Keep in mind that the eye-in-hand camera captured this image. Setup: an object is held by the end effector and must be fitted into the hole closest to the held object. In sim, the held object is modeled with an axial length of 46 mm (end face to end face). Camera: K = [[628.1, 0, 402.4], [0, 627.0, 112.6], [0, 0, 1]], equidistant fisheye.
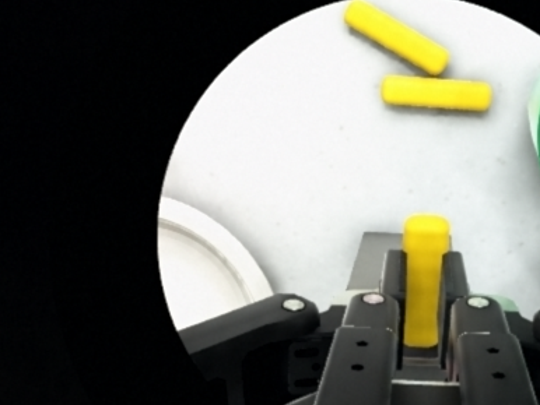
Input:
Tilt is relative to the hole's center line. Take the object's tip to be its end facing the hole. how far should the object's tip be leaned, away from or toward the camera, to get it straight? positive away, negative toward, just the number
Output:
-8°
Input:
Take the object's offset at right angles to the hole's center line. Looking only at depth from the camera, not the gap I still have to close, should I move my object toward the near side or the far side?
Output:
Toward the far side.
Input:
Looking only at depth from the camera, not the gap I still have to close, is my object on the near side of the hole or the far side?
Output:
It's on the near side.
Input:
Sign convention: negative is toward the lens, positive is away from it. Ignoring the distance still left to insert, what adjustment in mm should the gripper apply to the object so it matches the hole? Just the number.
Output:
1.6
